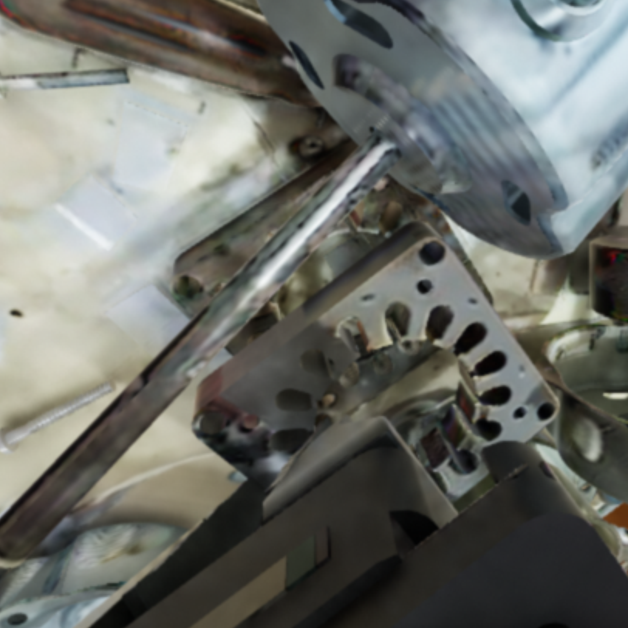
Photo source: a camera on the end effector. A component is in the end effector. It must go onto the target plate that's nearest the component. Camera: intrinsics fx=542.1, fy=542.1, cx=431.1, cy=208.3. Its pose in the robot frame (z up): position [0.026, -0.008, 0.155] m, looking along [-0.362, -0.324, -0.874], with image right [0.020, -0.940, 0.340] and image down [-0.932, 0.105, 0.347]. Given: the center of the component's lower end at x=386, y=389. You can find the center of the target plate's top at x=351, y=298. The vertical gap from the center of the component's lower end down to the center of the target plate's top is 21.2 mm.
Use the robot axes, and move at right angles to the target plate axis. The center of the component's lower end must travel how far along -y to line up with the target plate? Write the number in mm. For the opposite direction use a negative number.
-5.0
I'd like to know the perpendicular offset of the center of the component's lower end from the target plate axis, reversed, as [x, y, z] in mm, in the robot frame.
[18.6, 5.0, 0.0]
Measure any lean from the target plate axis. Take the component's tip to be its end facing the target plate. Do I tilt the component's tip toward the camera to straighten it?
Yes.
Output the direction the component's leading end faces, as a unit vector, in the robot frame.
[-0.06, -0.02, -1.00]
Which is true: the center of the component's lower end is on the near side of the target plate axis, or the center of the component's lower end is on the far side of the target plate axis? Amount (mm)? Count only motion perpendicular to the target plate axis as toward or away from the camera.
19.2 mm to the far side
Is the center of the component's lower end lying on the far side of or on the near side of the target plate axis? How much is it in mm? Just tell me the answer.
19.2 mm to the far side
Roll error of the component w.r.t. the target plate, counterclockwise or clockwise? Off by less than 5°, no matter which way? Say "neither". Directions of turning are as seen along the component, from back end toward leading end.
neither
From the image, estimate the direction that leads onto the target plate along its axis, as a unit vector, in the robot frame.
[0.00, 0.00, -1.00]
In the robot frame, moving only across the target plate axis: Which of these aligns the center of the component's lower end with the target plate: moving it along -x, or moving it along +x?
+x
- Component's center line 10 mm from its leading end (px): x=396, y=411
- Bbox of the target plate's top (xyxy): [157, 128, 500, 440]
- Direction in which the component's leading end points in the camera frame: [-0.32, -0.29, 0.90]
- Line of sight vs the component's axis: 38°
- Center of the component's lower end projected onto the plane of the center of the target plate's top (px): x=369, y=346
